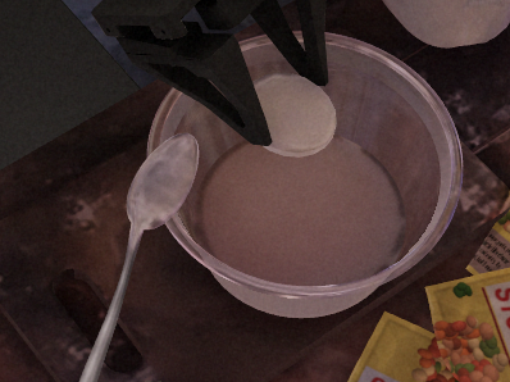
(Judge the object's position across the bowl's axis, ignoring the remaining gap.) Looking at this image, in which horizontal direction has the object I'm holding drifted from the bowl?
To the left.
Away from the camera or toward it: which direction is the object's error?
Toward the camera.
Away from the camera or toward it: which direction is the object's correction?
Away from the camera.
